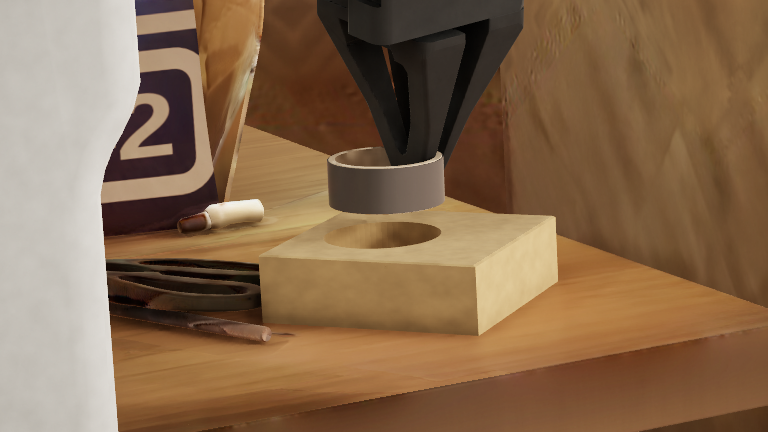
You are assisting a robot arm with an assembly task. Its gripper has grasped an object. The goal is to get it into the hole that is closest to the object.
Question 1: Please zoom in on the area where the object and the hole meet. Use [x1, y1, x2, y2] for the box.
[270, 70, 510, 310]
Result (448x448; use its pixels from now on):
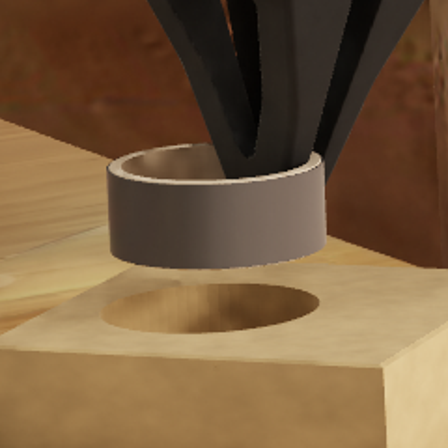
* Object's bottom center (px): [218, 247]
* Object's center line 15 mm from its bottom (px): [215, 176]
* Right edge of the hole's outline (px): [319, 301]
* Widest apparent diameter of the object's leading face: 215 px
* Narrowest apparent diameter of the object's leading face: 45 px
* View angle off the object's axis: 78°
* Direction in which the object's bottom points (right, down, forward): [0.04, 0.98, 0.21]
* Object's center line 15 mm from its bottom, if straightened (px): [214, 176]
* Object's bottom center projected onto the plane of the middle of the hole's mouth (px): [221, 300]

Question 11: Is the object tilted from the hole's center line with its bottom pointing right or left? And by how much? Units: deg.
Left, 1°

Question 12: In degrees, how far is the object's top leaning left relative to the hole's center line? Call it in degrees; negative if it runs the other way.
-1

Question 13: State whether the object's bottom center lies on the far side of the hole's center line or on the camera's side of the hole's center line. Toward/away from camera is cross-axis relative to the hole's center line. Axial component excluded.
Far side

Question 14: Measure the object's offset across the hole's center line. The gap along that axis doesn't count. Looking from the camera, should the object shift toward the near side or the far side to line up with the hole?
Near side
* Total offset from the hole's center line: 6.7 mm
